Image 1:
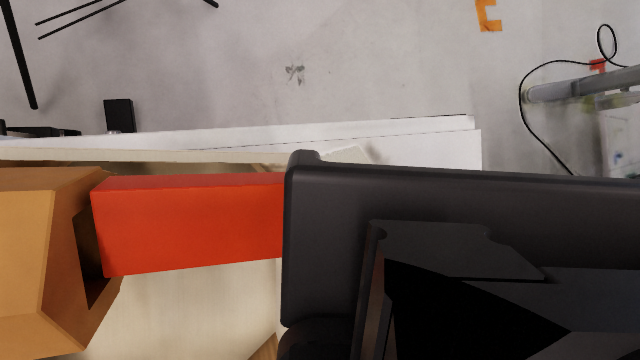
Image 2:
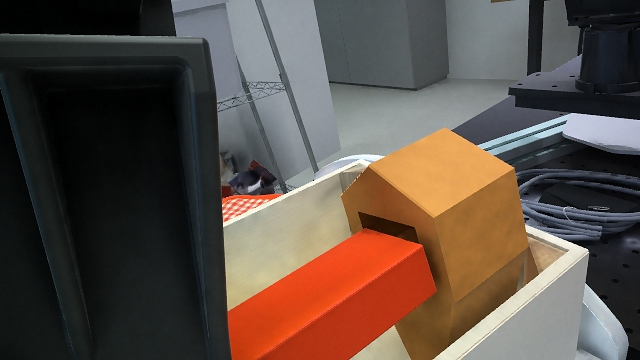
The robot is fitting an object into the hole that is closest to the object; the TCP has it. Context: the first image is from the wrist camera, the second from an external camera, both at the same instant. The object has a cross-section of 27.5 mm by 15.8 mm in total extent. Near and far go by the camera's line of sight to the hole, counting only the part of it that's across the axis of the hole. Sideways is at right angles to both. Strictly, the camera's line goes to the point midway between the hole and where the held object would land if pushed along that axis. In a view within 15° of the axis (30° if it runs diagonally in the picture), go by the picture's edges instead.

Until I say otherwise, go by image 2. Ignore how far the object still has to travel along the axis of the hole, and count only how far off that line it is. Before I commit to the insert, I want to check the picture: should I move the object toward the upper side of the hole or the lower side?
Move it toward the upper side in the picture.
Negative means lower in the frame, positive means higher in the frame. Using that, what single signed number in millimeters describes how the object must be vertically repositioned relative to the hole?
+5 mm
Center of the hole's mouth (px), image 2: (390, 242)
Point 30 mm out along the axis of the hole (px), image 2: (315, 288)
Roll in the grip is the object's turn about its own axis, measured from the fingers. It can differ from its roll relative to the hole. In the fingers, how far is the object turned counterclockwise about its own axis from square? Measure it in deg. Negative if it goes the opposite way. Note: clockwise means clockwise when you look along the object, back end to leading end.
-3
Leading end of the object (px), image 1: (106, 225)
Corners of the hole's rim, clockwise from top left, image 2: (357, 211), (414, 227), (428, 278), (370, 253)
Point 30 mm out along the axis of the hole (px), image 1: (199, 242)
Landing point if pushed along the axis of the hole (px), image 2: (407, 251)
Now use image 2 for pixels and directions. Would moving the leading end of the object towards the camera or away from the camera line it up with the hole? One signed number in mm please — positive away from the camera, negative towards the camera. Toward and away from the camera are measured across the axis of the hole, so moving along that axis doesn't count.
6
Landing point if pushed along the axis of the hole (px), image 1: (92, 226)
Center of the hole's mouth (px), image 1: (94, 251)
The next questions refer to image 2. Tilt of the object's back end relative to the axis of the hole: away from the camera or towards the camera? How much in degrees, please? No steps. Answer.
Away, 1°
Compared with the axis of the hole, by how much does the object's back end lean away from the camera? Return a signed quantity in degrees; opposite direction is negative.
1
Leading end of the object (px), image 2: (398, 256)
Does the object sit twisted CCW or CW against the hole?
It sits twisted 2° CCW.
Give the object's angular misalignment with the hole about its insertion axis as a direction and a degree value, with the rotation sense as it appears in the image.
anticlockwise 2 deg
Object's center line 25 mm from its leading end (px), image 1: (194, 219)
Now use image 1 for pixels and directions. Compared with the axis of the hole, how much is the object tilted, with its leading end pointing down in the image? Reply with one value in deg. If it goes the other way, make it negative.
0
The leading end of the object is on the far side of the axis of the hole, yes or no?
No
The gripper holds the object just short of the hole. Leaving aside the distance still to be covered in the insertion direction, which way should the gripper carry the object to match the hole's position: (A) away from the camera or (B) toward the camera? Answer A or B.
A
